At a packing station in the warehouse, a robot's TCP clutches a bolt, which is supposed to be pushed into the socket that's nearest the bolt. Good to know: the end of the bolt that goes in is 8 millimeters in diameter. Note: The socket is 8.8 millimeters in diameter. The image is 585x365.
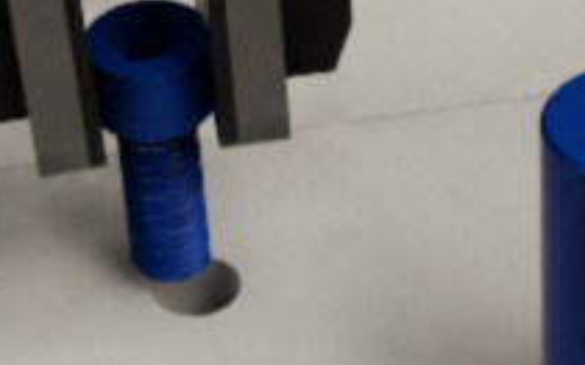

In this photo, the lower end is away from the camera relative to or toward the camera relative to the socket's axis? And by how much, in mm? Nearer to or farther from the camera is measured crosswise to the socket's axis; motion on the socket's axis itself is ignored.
Away, 3 mm

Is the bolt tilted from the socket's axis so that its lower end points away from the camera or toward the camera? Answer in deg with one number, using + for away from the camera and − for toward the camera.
-0.6
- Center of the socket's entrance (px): [195, 285]
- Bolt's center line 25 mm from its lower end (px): [149, 63]
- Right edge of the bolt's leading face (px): [211, 253]
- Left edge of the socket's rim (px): [151, 290]
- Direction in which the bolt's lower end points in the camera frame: [0.11, 0.71, 0.70]
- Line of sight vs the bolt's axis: 49.3 deg
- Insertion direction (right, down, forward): [0.11, 0.70, 0.71]
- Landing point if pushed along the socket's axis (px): [172, 269]
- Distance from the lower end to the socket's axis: 4 mm
